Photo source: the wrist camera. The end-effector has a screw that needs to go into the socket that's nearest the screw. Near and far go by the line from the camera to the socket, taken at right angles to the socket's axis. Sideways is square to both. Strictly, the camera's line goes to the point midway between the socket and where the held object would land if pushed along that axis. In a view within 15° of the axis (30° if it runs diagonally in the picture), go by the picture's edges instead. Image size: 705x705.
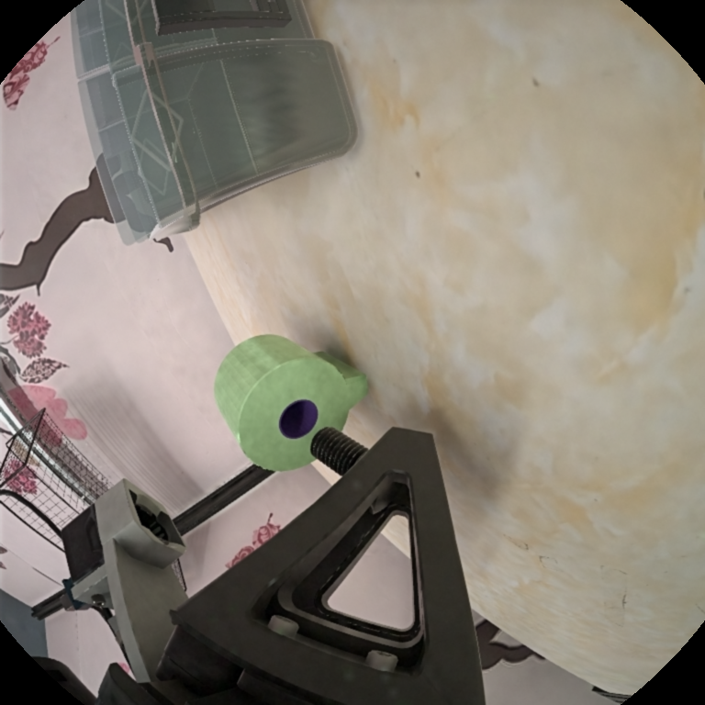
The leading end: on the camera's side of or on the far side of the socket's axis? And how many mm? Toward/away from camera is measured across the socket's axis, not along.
Far side, 5 mm
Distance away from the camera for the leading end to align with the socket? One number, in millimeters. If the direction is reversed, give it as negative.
-5
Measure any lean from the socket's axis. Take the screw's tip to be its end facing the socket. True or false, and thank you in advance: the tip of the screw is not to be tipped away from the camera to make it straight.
False
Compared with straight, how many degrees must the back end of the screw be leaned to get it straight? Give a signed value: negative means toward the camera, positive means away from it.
-11°
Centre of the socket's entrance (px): (299, 419)
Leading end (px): (320, 440)
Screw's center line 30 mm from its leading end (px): (383, 481)
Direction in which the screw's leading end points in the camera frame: [-0.76, -0.33, 0.57]
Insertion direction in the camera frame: [-0.61, -0.29, 0.74]
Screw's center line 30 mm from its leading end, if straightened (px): (371, 485)
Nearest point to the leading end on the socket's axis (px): (314, 434)
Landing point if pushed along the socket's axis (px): (305, 426)
